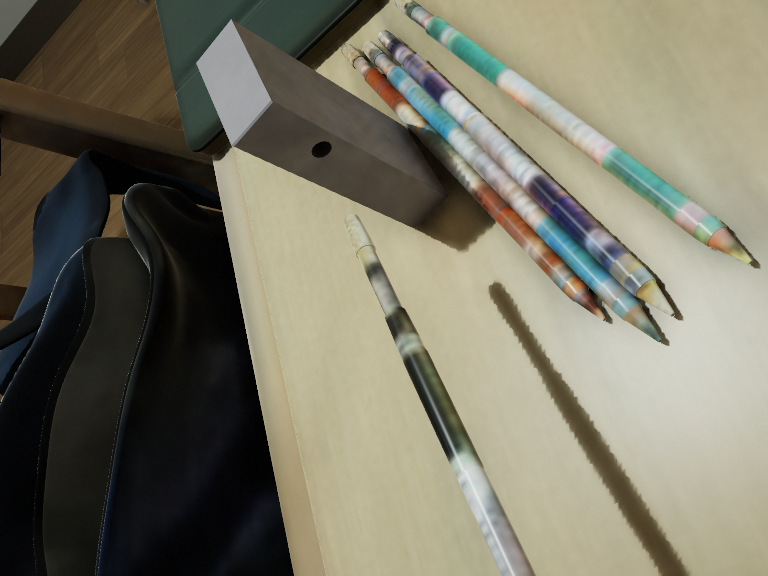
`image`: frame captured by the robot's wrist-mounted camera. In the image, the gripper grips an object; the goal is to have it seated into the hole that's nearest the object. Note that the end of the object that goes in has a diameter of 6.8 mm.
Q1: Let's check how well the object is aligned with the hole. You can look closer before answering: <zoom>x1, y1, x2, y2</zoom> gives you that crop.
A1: <zoom>250, 80, 420, 250</zoom>
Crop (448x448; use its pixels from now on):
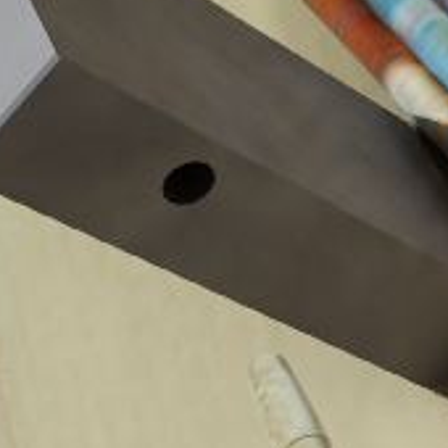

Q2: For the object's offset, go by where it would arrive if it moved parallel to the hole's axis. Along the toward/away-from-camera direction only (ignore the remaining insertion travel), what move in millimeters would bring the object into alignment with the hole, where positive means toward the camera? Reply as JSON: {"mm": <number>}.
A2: {"mm": 7}

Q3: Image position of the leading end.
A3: [264, 366]

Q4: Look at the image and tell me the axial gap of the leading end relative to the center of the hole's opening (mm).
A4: 27

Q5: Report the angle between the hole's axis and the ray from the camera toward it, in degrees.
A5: 47.0

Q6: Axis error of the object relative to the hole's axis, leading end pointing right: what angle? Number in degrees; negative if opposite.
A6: 1.4

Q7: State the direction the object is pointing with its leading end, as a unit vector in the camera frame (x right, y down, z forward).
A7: [-0.35, -0.74, 0.57]

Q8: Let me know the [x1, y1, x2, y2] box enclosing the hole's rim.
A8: [162, 161, 215, 204]

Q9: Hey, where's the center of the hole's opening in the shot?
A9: [188, 183]
